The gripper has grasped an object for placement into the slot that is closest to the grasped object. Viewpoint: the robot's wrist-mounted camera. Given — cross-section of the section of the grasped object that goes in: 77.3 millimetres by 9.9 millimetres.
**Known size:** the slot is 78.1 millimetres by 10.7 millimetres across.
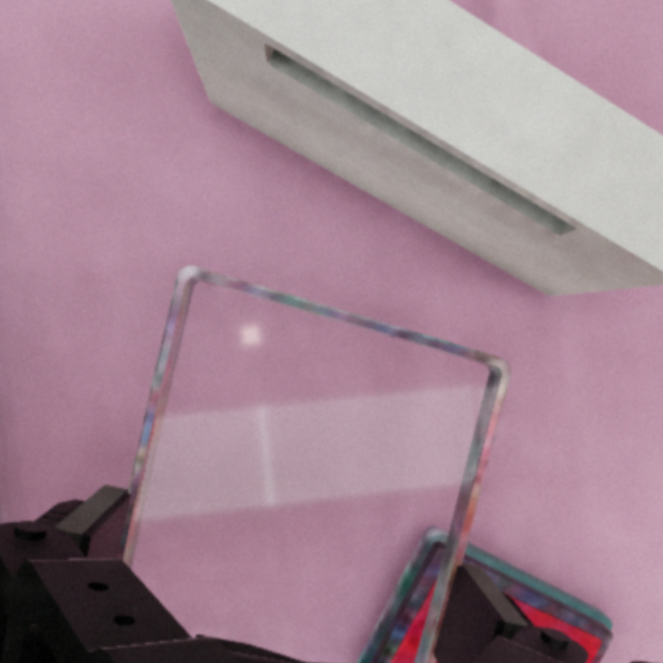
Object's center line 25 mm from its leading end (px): [321, 419]
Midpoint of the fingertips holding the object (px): [288, 562]
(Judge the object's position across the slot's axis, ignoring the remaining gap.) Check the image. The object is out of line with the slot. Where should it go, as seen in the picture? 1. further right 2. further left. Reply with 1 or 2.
2
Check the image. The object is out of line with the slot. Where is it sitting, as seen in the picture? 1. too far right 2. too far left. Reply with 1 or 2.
1
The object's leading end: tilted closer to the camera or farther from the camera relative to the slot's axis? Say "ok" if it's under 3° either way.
ok
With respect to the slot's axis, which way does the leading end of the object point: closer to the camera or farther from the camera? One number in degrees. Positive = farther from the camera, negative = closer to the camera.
1
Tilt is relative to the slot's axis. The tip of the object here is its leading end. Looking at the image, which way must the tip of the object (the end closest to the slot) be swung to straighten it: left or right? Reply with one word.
right
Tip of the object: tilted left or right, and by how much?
Left by 12°
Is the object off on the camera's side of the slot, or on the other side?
the camera's side
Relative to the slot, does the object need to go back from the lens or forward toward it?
Back from the lens, 3.3 mm.
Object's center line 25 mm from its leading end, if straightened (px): [301, 411]
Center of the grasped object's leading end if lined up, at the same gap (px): [339, 307]
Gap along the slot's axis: 40.1 mm
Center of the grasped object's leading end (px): [352, 313]
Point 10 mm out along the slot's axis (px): [401, 187]
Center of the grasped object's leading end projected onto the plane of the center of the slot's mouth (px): [437, 149]
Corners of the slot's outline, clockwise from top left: [264, 42], [578, 229], [559, 235], [267, 63]
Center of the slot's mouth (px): [422, 146]
